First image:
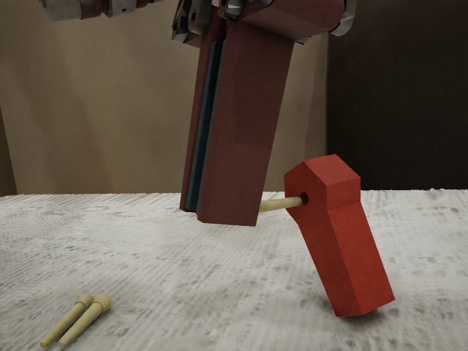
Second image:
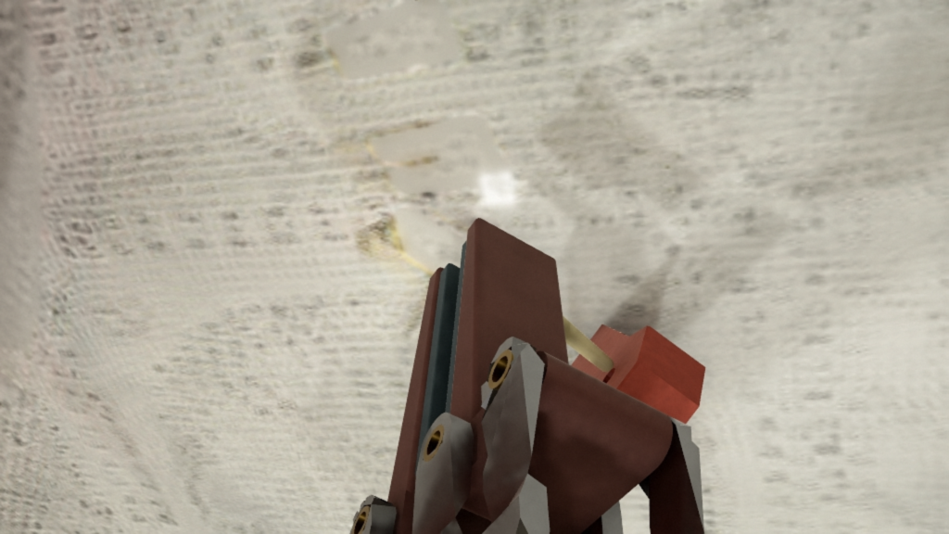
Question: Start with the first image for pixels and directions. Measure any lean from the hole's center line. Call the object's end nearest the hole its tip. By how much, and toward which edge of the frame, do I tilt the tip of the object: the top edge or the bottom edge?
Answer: 5° toward the top edge
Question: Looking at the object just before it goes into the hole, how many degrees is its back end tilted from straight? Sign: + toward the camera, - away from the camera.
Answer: -5°
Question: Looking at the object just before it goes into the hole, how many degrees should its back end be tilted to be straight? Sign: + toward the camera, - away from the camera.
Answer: +5°
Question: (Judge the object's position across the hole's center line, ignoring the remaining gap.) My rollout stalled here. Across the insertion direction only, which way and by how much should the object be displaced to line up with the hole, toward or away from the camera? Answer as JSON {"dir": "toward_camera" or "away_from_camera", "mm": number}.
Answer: {"dir": "toward_camera", "mm": 1.9}
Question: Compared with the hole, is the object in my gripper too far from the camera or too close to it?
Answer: It's too far from the camera.
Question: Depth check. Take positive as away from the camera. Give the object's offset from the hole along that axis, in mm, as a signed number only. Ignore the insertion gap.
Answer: +1.9
